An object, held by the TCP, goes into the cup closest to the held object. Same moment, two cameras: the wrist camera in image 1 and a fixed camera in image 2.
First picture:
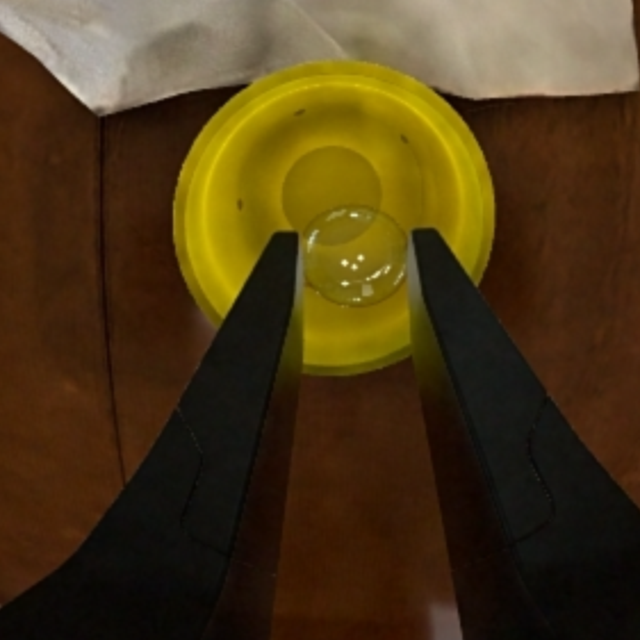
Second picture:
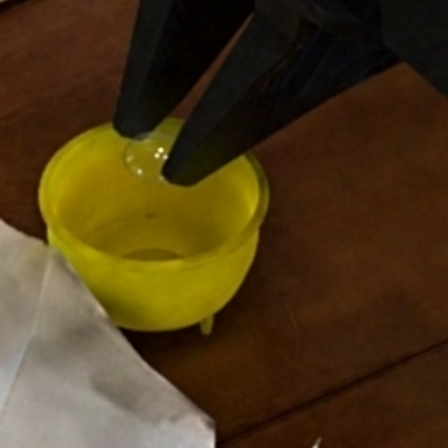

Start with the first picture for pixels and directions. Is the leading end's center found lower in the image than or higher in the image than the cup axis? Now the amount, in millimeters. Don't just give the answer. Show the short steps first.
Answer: Leading end at (353, 250), cup at (335, 227)
Gap along the axis ≈ 3.7 mm
Pushed straight in, it lands at (352, 245)
Its miss has a component of 17.3 px toward the bottom of the picture
Scale that way ≈ 5.45 px/mm
Offset = 17.3 / 5.45 = 3.2 mm
So: lower, 3.2 mm
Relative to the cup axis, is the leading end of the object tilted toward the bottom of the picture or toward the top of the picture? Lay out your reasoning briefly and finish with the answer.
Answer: Leading end at (353, 250)
10 mm back along its center line: (359, 276)
If it were straight, that would be at (357, 266)
The difference has a component of 10.3 px toward the bottom of the picture
At about 6.13 px/mm, that's 10.3 / 6.13 = 1.7 mm
Its tail end leans asin(1.7 / 10) = 10° that way, so its leading end points toward the top of the picture
So: up
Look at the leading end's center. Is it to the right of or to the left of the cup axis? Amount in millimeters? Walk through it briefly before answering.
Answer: Leading end at (353, 250), cup at (335, 227)
Gap along the axis ≈ 3.7 mm
Pushed straight in, it lands at (352, 245)
Its miss has a component of 17.0 px to the right
Scale that way ≈ 5.62 px/mm
Offset = 17.0 / 5.62 = 3.0 mm
So: right, 3.0 mm
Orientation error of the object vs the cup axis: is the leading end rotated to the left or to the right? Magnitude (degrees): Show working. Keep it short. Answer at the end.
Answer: Leading end at (353, 250)
10 mm back along its center line: (359, 276)
If it were straight, that would be at (357, 266)
The difference has a component of 1.6 px to the right
At about 6.46 px/mm, that's 1.6 / 6.46 = 0.2 mm
Its tail end leans asin(0.2 / 10) = 1° that way, so its leading end points to the left
So: left, 1°
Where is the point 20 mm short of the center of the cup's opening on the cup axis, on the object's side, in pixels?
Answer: (339, 257)
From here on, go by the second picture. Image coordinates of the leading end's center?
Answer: (156, 168)
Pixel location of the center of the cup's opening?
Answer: (153, 189)
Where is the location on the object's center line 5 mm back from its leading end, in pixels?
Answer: (158, 152)
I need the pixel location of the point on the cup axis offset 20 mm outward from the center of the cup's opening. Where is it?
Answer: (152, 132)
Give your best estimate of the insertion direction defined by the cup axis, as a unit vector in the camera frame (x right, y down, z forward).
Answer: [0.05, 0.77, 0.63]
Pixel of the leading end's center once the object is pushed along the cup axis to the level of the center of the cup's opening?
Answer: (156, 178)
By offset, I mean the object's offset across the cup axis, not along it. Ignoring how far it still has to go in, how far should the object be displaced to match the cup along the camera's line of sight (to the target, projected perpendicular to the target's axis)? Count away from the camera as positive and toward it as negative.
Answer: -4.3 mm
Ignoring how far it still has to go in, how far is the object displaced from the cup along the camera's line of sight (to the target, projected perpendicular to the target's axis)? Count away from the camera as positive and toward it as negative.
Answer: +4.3 mm
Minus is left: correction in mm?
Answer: -0.9 mm
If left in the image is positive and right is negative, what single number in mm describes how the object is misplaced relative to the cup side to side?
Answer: -0.9 mm
